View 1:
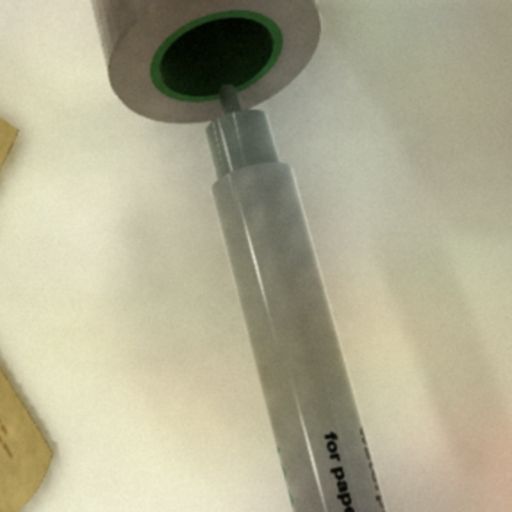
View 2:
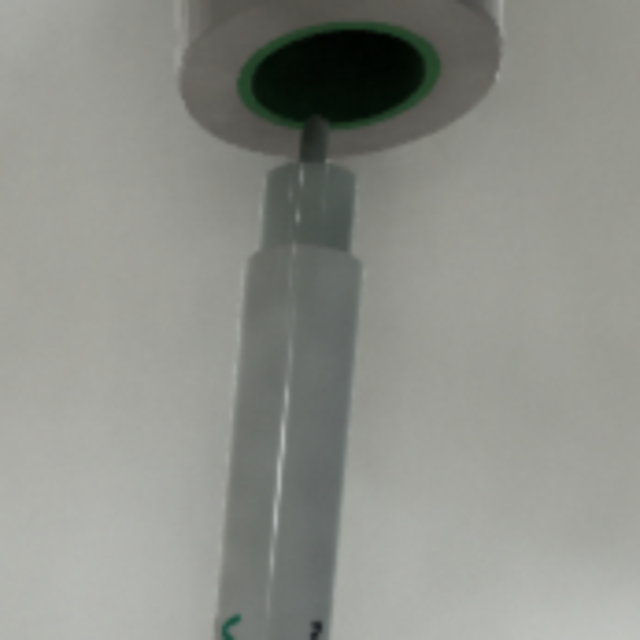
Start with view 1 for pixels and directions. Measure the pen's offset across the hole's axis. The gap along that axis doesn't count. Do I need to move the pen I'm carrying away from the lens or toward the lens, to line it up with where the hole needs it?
I need to move it toward the lens.
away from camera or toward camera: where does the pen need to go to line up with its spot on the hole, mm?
toward camera, 4 mm
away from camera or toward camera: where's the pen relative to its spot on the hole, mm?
away from camera, 4 mm
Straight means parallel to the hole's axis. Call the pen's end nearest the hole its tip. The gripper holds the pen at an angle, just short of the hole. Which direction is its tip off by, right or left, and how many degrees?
Right, 2 degrees
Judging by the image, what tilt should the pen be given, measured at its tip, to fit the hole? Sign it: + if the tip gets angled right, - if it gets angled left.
-2°
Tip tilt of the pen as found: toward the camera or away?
As found, the tip is tilted 6° toward the camera.
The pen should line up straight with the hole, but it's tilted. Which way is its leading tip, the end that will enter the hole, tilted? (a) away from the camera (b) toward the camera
b
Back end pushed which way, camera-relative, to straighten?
Toward the camera.
